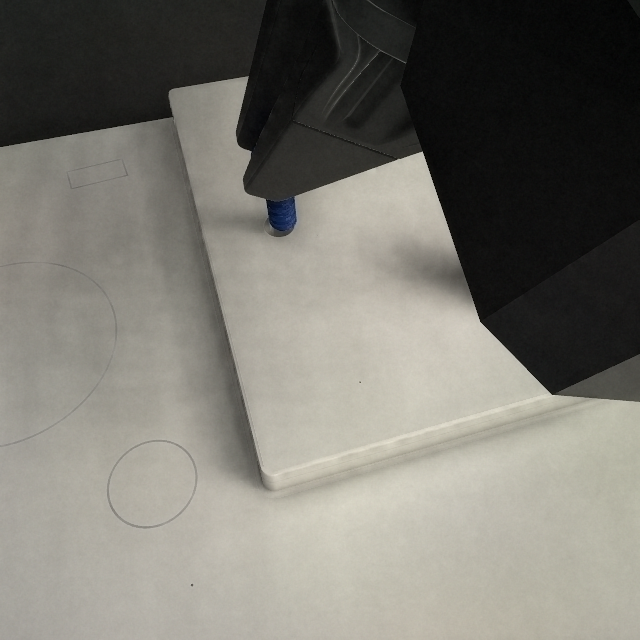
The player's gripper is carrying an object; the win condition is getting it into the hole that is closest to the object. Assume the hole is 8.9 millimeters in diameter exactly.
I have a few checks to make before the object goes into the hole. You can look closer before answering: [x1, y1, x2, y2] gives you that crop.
[250, 180, 350, 280]
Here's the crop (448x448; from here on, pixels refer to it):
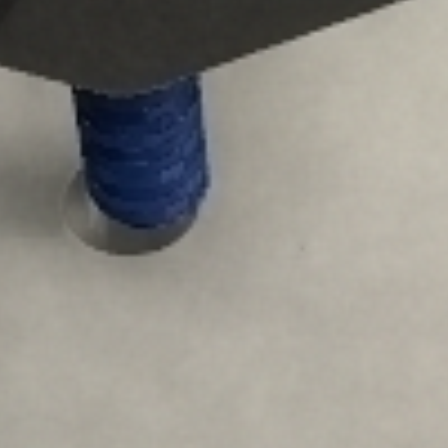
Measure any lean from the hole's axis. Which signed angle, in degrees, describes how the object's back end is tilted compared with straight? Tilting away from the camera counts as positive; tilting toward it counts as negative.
-5°
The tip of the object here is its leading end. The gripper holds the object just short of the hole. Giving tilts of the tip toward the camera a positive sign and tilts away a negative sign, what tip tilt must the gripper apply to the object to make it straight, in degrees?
+5°
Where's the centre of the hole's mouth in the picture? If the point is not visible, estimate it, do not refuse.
[130, 202]
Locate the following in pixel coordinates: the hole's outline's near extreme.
[133, 253]
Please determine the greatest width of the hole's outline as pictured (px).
133
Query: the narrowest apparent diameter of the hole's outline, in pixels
100
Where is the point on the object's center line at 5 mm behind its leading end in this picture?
[142, 136]
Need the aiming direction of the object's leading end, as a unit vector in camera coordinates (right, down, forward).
[0.02, 0.45, 0.89]
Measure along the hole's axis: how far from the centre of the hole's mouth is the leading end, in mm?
3.1 mm
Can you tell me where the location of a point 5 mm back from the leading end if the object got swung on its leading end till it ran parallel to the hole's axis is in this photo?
[145, 130]
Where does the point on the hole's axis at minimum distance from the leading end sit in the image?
[128, 171]
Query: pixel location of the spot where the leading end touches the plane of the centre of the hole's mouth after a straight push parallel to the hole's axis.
[150, 214]
